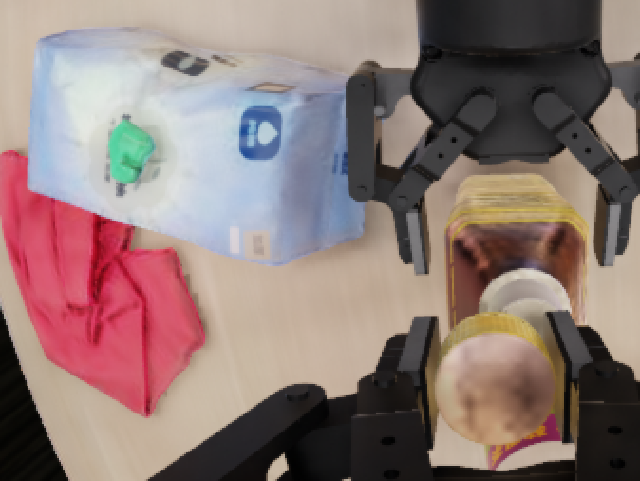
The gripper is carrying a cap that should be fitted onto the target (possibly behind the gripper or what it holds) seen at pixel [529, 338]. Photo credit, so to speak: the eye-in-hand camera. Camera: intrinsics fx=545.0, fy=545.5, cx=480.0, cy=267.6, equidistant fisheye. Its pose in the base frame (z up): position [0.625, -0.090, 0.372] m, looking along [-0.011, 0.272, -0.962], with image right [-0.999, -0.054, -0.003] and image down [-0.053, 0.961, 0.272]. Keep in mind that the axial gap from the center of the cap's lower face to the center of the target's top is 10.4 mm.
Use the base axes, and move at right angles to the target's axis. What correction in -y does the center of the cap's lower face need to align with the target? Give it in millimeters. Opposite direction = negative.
+4.7
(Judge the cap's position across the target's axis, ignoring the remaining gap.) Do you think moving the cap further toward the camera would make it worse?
No
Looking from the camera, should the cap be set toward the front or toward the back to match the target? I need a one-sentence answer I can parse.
It should be set toward the front.
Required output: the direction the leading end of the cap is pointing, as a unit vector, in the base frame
[0.00, 0.16, -0.99]
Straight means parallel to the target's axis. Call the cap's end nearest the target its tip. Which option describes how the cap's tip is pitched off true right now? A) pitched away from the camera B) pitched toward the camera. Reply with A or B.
A
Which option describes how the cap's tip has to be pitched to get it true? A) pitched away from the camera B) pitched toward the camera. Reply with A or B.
B
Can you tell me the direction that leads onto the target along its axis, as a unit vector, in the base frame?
[0.00, 0.00, -1.00]
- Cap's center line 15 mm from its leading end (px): (494, 381)
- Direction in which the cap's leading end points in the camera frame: [0.00, -0.12, 0.99]
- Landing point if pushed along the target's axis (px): (492, 350)
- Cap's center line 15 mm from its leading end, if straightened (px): (494, 390)
